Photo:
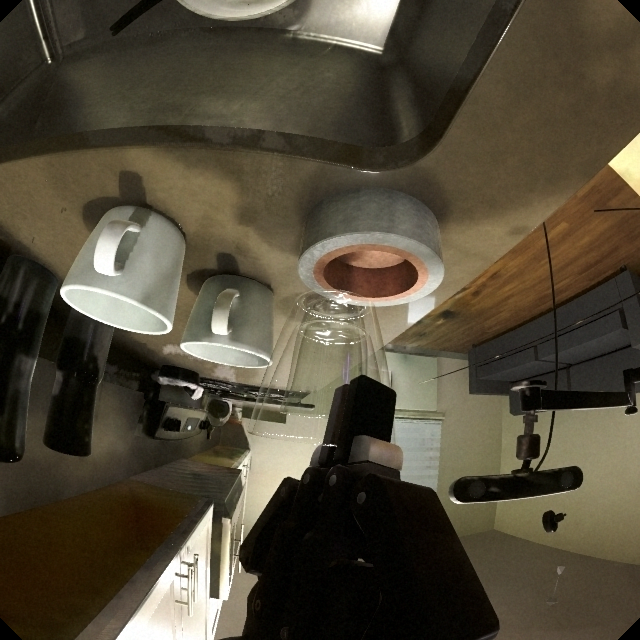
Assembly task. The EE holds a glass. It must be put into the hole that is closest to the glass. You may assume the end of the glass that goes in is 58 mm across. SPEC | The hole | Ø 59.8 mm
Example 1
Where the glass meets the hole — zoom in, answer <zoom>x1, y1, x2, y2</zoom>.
<zoom>210, 210, 520, 520</zoom>
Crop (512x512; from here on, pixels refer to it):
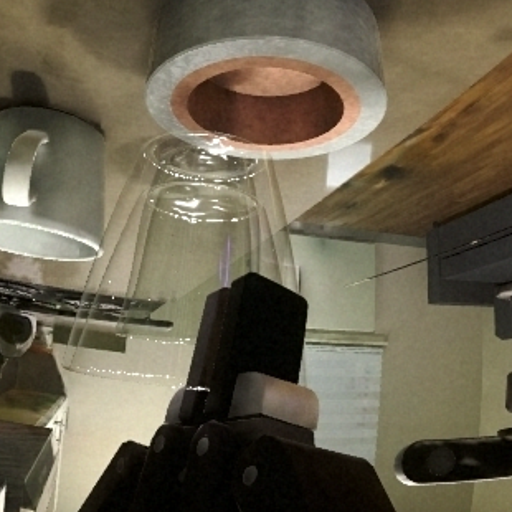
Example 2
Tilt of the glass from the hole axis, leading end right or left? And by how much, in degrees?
0 degrees
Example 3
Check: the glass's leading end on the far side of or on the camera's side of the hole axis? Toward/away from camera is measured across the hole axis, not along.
Camera's side
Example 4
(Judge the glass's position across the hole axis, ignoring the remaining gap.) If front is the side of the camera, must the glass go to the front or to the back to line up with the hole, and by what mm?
To the back, 7.5 mm.
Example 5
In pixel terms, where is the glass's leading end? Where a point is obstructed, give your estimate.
(205, 157)
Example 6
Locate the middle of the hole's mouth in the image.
(265, 111)
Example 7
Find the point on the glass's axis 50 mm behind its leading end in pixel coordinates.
(193, 302)
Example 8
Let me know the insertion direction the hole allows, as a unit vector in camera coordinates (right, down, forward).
[0.10, -0.93, 0.35]
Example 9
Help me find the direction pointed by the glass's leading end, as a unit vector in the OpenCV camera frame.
[0.09, -0.93, 0.35]
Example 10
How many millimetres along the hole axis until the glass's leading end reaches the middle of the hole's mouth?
23.8 mm
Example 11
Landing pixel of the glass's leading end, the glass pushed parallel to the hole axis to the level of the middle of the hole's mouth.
(210, 98)
